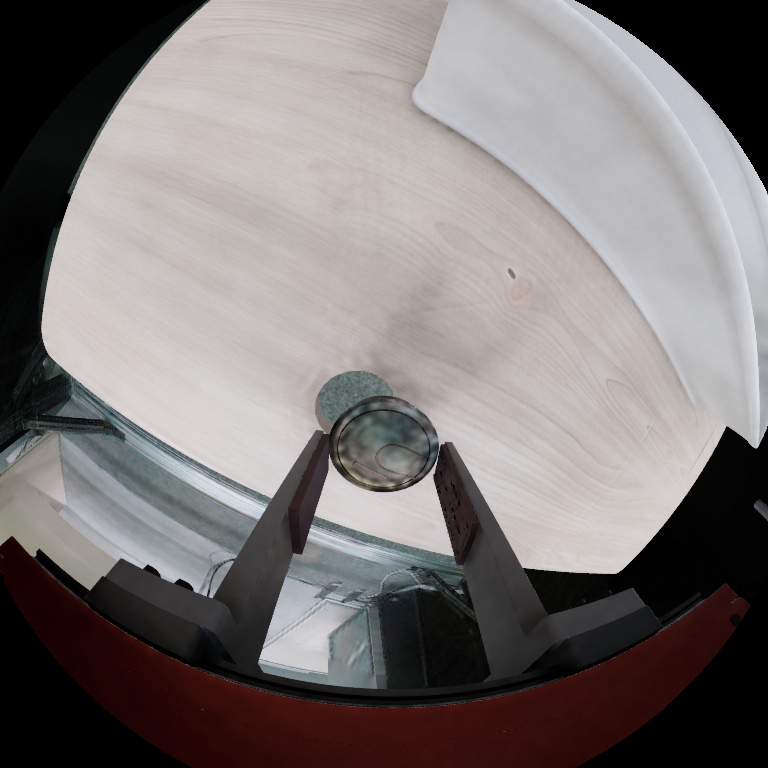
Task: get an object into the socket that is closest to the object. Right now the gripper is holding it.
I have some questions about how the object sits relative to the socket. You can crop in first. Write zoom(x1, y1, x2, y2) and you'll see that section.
zoom(210, 320, 460, 570)
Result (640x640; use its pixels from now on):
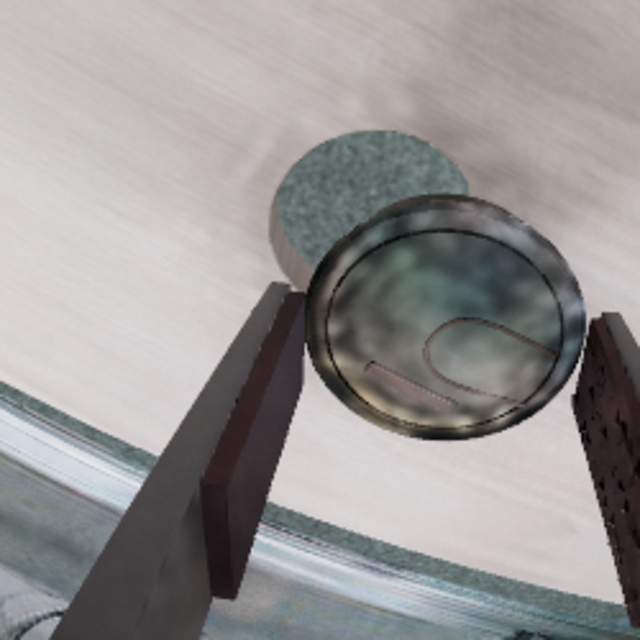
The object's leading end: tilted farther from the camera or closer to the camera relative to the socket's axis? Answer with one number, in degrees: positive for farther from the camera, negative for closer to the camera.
1
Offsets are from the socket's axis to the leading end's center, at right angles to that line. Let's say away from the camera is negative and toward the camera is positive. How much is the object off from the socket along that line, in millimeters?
-4.7 mm
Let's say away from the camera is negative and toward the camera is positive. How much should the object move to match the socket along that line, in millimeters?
+4.7 mm
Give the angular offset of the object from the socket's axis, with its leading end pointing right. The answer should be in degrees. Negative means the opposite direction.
7
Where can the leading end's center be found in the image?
(443, 296)
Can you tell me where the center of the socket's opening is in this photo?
(374, 231)
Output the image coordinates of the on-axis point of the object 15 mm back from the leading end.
(442, 340)
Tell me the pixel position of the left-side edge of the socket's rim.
(270, 243)
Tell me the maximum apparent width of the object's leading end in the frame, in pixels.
224 px
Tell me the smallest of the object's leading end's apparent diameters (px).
193 px
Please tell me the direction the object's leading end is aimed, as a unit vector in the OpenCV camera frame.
[0.01, -0.34, 0.94]
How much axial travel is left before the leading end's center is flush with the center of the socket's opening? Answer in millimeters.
22.5 mm
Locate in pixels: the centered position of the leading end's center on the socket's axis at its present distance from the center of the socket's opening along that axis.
(377, 283)
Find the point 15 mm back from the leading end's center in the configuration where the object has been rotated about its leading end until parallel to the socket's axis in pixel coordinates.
(452, 340)
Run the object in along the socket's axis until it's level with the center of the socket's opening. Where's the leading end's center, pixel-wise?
(432, 244)
